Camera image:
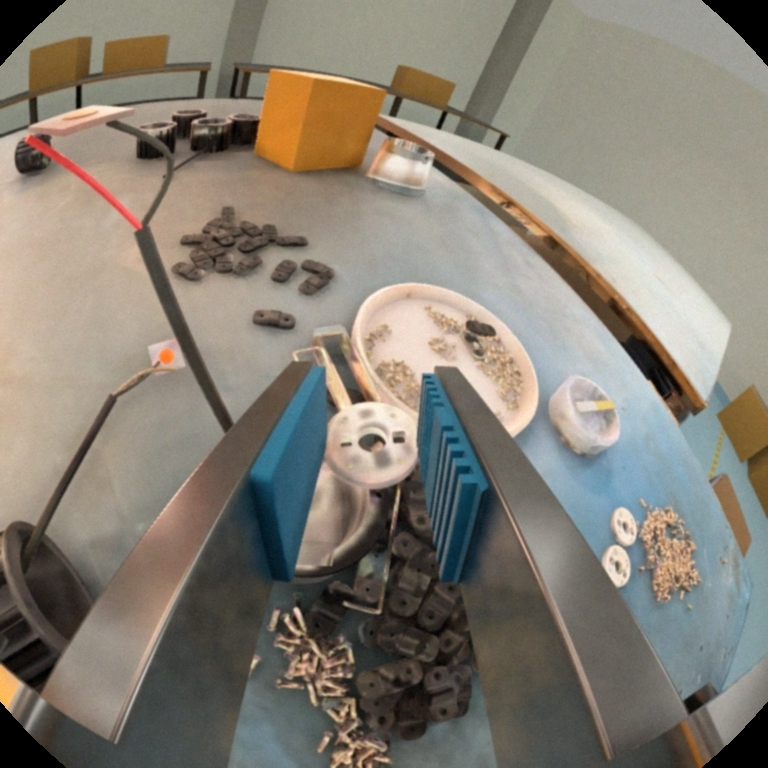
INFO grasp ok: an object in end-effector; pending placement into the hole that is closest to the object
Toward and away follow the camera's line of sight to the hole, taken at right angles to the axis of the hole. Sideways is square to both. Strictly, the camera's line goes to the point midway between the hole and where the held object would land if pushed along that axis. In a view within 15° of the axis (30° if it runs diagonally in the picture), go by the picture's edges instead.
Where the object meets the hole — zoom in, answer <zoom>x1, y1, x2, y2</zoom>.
<zoom>200, 340, 560, 700</zoom>
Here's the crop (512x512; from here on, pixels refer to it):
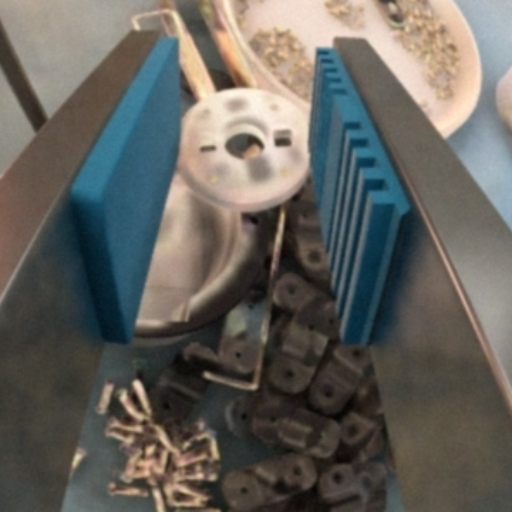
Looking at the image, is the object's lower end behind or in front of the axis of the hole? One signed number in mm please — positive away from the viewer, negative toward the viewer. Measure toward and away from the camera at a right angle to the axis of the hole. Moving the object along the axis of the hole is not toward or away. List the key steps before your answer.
Lower end at (244, 149), hole at (150, 212)
Gap along the axis ≈ 16.7 mm
Pushed straight in, it lands at (223, 183)
Its miss has a component of 58.5 px away from the viewer
Scale that way ≈ 4.36 px/mm
Offset = 58.5 / 4.36 = 13.4 mm
Answer: 13.4
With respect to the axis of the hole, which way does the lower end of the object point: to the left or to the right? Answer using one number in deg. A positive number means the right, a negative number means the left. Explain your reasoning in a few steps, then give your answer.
Lower end at (244, 149)
10 mm back along its center line: (245, 118)
If it were straight, that would be at (260, 123)
The difference has a component of 16.2 px to the left
At about 5.9 px/mm, that's 16.2 / 5.9 = 2.7 mm
Its upper end leans asin(2.7 / 10) = 16° that way, so its lower end points to the right
Answer: 16
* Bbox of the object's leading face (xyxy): [175, 95, 312, 212]
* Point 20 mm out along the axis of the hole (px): (162, 173)
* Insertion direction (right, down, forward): [-0.30, 0.59, 0.75]
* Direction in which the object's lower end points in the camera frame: [-0.04, 0.68, 0.74]
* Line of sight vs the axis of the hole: 20°
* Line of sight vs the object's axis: 32°
